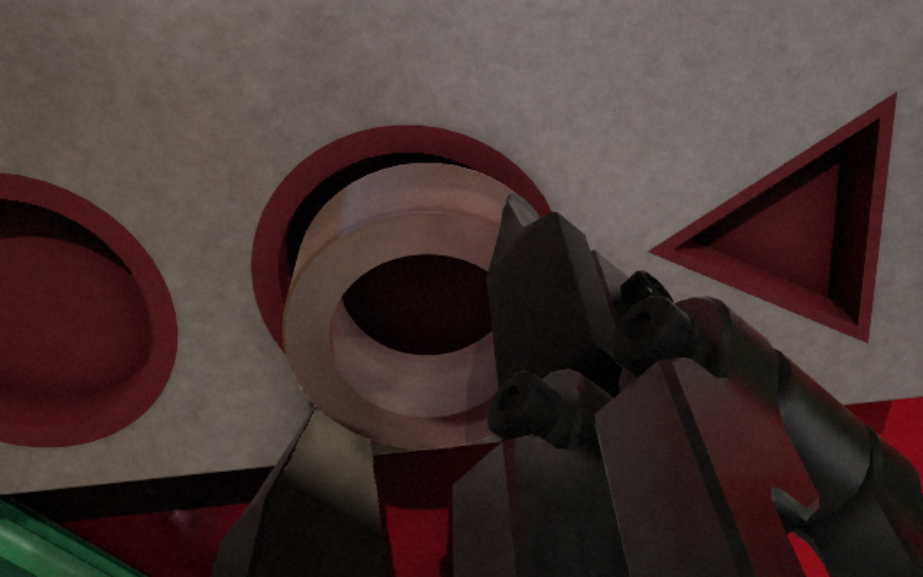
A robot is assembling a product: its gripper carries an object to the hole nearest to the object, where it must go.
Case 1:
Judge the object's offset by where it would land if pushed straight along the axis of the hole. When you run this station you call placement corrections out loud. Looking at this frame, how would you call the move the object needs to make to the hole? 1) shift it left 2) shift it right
1

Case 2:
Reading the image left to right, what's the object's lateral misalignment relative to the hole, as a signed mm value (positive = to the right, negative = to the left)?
+3.0 mm

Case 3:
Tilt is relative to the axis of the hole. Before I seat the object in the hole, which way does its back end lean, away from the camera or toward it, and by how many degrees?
Away from the camera, by 4 degrees.

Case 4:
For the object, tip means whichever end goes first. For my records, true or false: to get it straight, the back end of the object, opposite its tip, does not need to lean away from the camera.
True

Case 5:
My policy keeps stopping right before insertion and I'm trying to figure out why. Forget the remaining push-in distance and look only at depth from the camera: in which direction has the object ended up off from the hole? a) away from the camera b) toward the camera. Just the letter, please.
b

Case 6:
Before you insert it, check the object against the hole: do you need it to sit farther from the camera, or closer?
Farther
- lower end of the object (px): (427, 283)
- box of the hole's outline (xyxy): [278, 152, 537, 387]
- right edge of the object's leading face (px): (556, 285)
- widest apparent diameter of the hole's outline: 260 px
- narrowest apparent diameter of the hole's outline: 234 px
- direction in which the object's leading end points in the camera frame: [-0.04, -0.51, 0.86]
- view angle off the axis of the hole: 25 deg
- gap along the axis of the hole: 5.8 mm
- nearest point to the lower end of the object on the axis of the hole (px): (408, 292)
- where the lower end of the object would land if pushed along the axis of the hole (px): (427, 268)
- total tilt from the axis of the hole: 4 deg
